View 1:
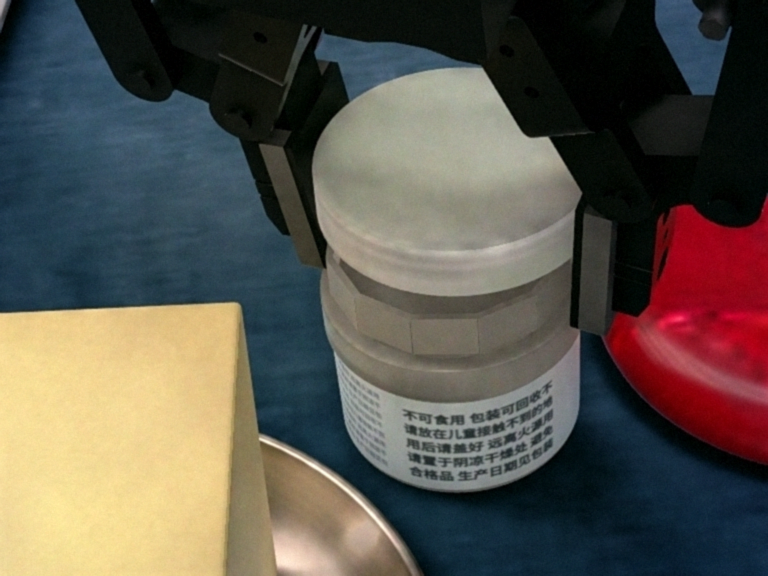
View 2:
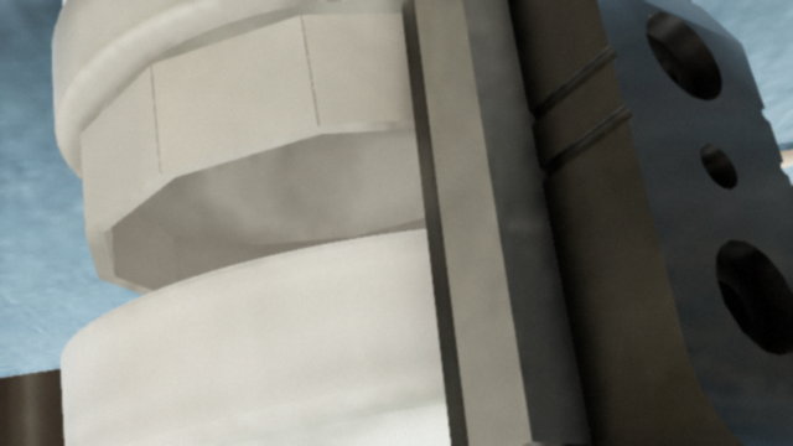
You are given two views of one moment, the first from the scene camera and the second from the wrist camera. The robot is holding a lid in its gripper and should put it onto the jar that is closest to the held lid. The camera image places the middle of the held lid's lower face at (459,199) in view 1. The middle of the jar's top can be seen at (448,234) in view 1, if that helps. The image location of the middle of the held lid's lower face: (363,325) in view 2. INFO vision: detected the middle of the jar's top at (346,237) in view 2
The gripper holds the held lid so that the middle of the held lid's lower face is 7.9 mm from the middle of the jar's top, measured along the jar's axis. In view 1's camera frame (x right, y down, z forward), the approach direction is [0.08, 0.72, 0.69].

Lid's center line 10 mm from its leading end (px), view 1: (457,157)
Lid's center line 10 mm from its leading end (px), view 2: (382,433)
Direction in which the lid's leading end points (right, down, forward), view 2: [-0.18, -0.93, 0.32]
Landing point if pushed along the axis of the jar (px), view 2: (350,245)
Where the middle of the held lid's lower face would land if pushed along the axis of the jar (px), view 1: (461,231)
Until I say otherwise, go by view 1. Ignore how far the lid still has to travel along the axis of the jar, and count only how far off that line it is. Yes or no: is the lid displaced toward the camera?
No
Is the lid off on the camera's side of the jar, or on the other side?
the other side
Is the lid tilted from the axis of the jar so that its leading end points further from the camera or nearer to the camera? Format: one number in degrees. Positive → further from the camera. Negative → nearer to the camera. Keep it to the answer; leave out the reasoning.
0
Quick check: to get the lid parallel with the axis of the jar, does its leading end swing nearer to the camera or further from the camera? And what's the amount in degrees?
0°
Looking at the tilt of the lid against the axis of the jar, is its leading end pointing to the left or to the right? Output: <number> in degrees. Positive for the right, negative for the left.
-1
